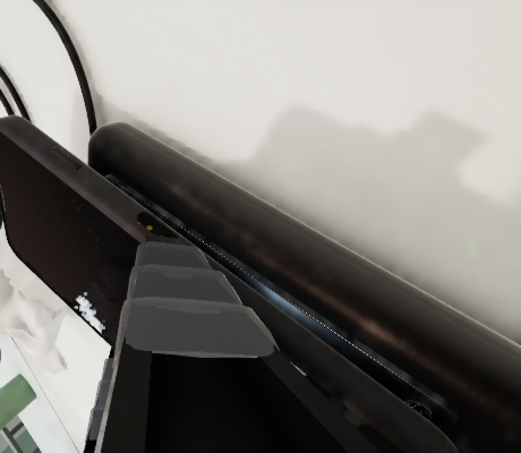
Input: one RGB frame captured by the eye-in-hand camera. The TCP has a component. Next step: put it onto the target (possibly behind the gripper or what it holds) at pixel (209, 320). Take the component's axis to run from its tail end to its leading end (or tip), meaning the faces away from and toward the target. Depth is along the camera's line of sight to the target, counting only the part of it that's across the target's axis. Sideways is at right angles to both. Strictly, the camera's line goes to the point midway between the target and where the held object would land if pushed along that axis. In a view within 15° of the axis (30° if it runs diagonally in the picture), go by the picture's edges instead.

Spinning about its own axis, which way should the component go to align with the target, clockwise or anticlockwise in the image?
It should go anticlockwise.

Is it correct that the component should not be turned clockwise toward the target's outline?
Yes

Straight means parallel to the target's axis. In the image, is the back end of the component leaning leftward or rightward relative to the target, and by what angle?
Rightward, 3°

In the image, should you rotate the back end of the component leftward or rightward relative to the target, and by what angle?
Leftward, 3°

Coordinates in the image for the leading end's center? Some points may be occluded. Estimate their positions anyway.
(157, 300)

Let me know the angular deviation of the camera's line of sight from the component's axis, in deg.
60°

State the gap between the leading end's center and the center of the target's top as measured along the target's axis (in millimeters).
7.1 mm

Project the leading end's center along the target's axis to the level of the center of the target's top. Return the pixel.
(168, 290)

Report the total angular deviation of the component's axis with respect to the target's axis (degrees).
3°
